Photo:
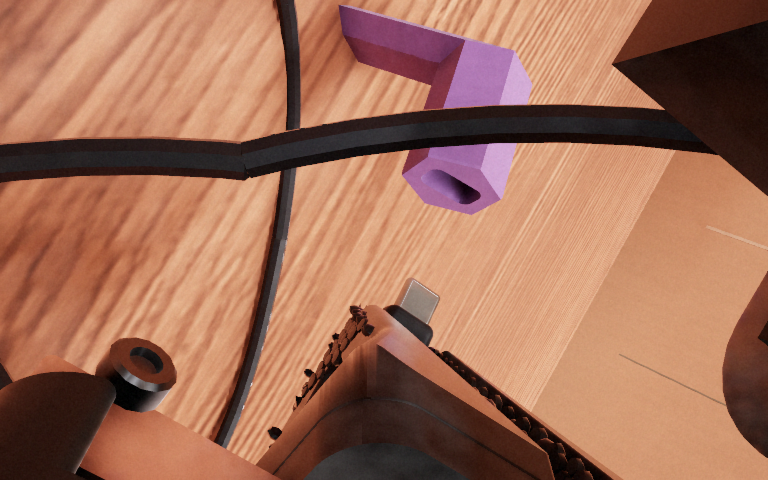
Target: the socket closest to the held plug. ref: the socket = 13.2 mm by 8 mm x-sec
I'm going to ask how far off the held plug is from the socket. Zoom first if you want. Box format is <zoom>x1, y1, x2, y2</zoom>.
<zoom>330, 130, 590, 390</zoom>
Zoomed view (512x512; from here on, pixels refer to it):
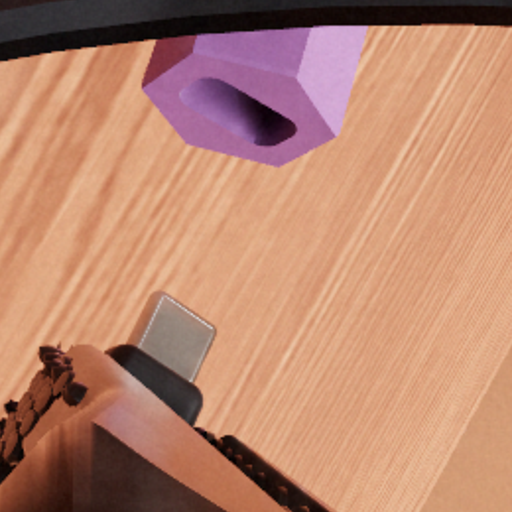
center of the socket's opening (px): (237, 112)
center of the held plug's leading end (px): (186, 308)
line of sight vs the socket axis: 58.8°
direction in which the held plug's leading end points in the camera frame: [0.42, -0.81, 0.40]
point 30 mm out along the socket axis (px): (164, 354)
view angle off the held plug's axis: 68.0°
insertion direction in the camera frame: [0.29, -0.85, 0.43]
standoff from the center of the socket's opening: 25.3 mm
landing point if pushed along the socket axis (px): (247, 105)
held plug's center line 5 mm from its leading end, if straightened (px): (173, 351)
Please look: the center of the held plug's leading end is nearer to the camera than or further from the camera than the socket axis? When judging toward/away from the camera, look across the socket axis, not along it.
nearer
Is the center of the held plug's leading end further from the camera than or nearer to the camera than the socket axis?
nearer
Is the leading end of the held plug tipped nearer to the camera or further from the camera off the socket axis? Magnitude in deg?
1.1° nearer
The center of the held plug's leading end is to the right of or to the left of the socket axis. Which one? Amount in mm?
0.8 mm right
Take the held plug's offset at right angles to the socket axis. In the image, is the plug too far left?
No
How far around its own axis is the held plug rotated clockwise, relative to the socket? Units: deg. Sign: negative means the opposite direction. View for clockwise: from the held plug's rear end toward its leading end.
-0.3
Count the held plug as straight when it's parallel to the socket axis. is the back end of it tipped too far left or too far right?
left
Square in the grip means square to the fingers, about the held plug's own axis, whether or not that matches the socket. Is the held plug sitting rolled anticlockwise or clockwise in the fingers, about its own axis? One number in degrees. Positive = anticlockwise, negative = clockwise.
-0.9
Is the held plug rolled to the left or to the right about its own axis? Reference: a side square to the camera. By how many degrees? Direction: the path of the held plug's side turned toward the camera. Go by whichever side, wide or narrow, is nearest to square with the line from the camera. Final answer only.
21.6° right
